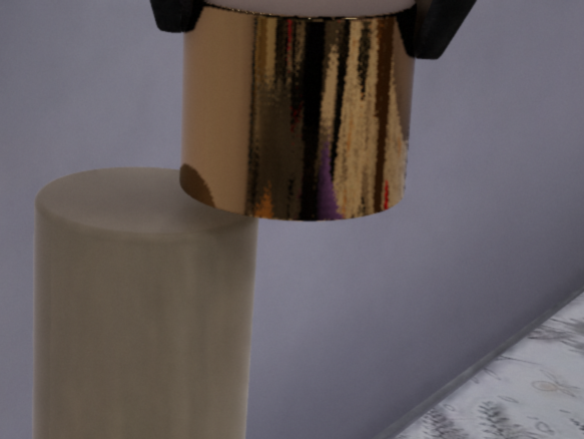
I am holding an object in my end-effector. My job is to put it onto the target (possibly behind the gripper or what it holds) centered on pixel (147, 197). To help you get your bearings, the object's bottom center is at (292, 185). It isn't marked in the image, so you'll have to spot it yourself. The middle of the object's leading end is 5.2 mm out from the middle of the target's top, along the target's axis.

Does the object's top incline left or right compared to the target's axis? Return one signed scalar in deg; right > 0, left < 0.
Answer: -1
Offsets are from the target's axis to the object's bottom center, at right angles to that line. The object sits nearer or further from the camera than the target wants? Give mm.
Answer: Nearer, 3 mm.
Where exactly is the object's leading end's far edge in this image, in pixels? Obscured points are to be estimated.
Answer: (289, 153)
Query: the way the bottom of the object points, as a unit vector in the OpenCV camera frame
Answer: [-0.05, 0.93, 0.36]
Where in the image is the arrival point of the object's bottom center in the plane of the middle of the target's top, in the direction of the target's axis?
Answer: (290, 211)
